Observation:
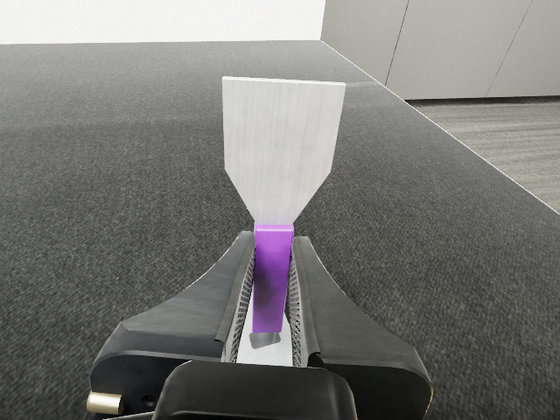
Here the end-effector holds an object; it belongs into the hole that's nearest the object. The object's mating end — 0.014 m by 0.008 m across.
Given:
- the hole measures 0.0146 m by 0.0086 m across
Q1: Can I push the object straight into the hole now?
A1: Not yet. Tilt the object's upper end 5° nearer to the camera, pivoting on its bottom. Roll it 15° anticlockwise, as seen from its upper end. Then slide it straight in.

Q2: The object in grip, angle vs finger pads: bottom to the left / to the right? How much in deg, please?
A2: 0°
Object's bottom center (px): (266, 326)
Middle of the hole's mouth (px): (264, 337)
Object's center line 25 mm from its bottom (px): (269, 290)
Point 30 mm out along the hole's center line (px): (267, 302)
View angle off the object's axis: 35°
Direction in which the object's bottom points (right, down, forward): [-0.07, 0.80, 0.59]
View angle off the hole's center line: 28°
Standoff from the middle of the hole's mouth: 11 mm
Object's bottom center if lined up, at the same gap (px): (265, 325)
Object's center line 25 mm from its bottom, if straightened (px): (269, 295)
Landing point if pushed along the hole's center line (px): (265, 338)
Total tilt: 5°
